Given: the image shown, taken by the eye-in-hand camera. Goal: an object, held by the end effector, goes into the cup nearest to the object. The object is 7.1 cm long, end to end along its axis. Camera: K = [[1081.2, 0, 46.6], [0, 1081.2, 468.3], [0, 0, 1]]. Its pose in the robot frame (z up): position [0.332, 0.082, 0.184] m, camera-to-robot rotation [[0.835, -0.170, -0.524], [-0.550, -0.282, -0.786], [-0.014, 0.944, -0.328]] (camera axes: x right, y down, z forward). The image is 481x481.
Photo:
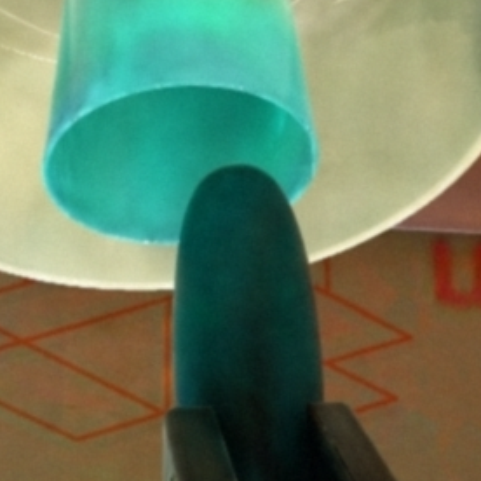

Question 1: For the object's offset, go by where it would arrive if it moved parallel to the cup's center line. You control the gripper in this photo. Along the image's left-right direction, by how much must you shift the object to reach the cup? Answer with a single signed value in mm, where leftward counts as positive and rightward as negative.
+9.8 mm
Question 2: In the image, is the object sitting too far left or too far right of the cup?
Right
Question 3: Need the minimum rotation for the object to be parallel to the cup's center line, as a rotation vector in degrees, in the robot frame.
[-1, 0, 0]
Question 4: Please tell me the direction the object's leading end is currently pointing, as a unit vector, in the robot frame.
[0.00, 0.01, -1.00]
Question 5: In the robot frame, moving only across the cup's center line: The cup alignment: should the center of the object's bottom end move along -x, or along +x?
-x
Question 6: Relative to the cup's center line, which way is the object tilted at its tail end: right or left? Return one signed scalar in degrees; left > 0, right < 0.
0
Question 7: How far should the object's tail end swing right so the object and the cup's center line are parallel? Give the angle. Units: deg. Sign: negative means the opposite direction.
0
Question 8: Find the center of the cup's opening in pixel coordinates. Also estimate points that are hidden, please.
[178, 173]
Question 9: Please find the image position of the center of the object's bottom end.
[234, 174]
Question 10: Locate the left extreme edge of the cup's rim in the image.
[49, 183]
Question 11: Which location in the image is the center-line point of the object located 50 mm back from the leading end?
[249, 440]
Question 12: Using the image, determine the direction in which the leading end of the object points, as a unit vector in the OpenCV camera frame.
[0.01, -0.95, 0.32]
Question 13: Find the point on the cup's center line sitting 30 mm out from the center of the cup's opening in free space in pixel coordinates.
[183, 324]
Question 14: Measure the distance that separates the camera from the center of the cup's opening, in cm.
20.2 cm
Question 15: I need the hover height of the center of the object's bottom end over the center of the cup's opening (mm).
1.3 mm
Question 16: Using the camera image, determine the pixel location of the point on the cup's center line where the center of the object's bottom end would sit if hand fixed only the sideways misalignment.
[178, 179]
